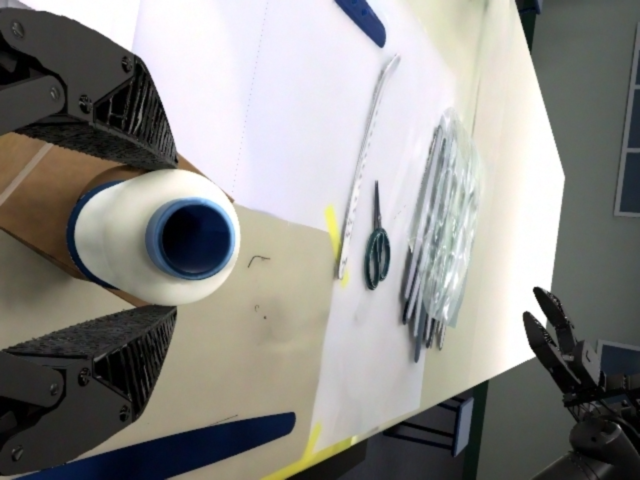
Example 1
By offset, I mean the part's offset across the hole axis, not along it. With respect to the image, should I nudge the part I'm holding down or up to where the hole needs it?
up
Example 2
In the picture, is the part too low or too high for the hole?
It's too low in the picture.
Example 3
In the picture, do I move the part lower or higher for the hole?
Move it higher in the picture.
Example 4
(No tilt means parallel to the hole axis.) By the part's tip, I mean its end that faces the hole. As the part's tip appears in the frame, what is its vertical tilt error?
Tip tilted down
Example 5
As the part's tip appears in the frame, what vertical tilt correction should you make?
Tip tilted up
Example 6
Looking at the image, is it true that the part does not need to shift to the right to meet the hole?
No
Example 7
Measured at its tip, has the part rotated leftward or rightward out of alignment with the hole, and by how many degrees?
Leftward, 3°
